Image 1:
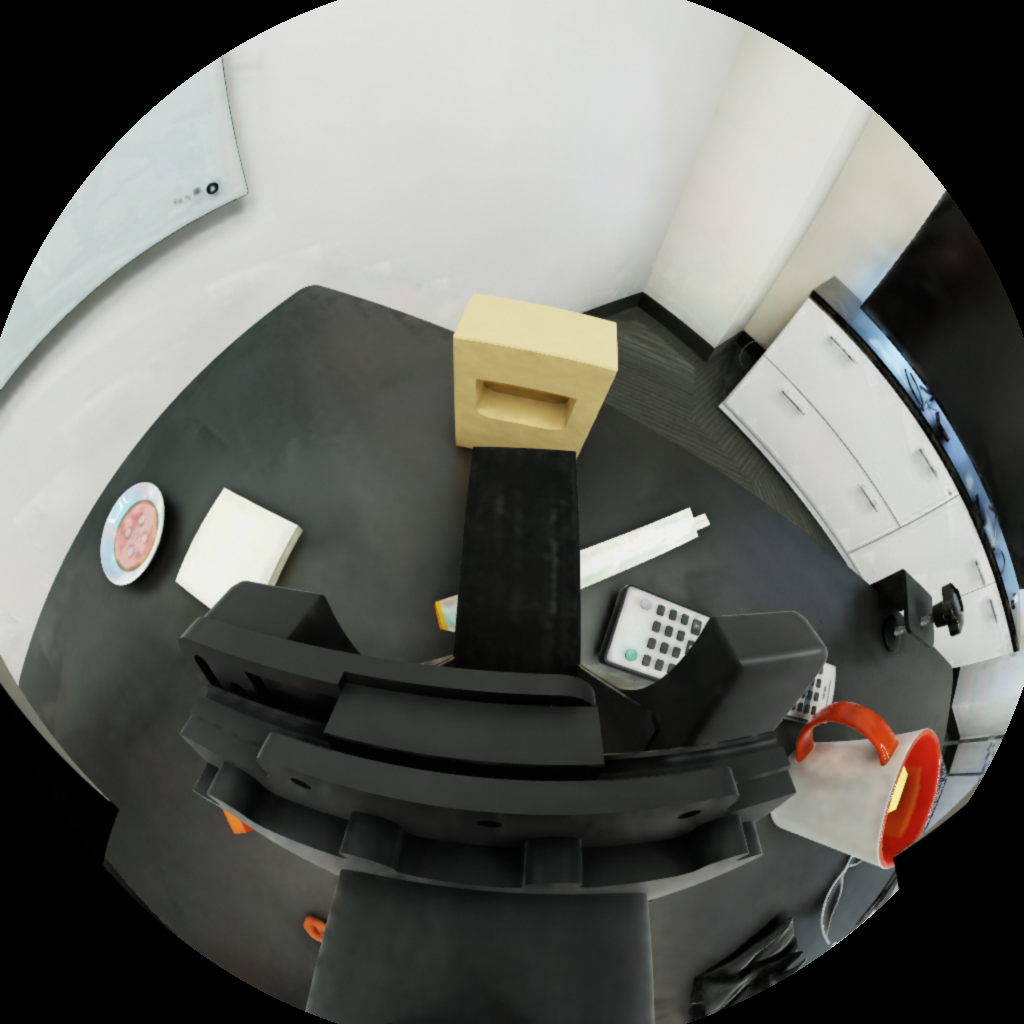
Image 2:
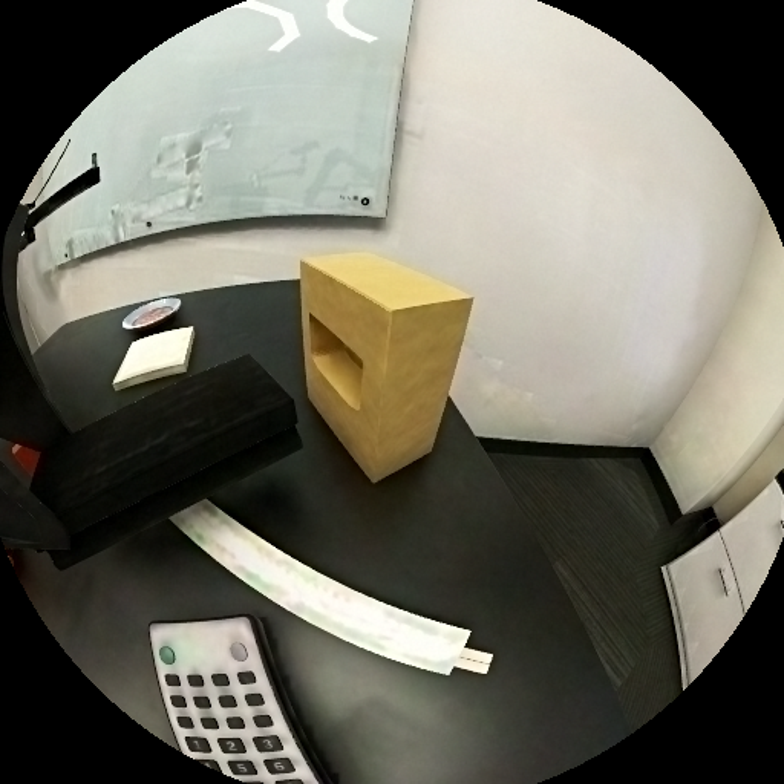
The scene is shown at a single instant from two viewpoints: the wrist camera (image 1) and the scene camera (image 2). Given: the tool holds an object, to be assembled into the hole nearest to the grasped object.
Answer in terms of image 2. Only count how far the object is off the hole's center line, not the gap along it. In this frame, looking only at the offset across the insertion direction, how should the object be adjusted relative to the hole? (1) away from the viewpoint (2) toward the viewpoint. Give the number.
1
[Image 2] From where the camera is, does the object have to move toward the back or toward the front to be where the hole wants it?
back
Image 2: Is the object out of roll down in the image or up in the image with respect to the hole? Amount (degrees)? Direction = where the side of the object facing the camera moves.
Up, 7 deg
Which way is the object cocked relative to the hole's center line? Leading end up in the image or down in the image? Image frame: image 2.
Up
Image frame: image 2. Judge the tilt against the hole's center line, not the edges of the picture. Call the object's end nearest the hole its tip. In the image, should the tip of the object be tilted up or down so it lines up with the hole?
down
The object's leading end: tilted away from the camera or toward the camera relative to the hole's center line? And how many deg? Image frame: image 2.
Away, 6 deg
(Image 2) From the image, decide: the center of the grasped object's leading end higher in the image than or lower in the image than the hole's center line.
Lower
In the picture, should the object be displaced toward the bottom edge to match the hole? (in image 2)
No
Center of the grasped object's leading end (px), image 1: [523, 462]
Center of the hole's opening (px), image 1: [522, 406]
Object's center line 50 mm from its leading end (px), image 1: [520, 549]
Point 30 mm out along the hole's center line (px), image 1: [514, 448]
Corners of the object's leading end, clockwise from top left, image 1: [472, 445], [576, 449], [569, 478], [477, 474]
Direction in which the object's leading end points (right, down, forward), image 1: [0.05, -0.90, 0.43]
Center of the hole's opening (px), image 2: [332, 360]
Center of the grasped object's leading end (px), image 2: [274, 399]
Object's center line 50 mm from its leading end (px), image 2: [175, 443]
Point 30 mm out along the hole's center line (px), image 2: [275, 377]
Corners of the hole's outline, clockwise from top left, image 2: [309, 311], [363, 359], [360, 417], [311, 361]
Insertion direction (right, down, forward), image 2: [0.80, -0.31, 0.52]
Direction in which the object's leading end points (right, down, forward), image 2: [0.72, -0.36, 0.59]
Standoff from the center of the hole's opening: 33.7 mm
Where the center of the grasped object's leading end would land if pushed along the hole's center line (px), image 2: [338, 377]
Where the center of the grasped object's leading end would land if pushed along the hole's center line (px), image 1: [532, 415]
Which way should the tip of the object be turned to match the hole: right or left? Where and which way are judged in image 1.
Right
